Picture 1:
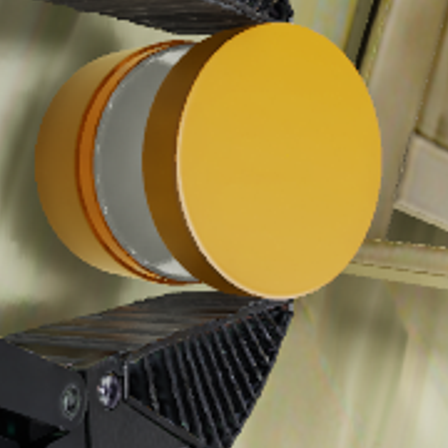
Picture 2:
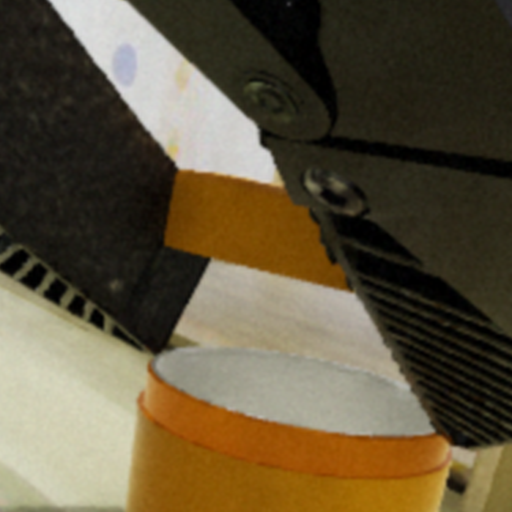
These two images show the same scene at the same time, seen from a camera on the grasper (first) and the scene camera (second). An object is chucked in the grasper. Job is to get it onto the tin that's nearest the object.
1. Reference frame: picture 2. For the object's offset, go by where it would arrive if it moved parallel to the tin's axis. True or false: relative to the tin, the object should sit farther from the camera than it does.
False

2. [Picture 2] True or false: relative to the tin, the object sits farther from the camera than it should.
True

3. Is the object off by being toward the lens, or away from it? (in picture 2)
Away from the lens, 2.0 mm.

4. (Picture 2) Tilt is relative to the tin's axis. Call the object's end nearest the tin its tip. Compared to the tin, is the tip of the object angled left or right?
Left.

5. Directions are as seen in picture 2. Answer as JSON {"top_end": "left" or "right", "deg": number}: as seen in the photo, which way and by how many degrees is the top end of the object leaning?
{"top_end": "right", "deg": 2}

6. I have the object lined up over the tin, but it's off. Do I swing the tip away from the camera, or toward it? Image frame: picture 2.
Away from the camera.

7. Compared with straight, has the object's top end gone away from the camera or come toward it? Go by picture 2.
Away

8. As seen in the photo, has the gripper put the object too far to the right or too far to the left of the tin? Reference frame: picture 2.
It has put it too far to the right.

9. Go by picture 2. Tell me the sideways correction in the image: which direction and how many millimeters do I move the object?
Left, 0.8 mm
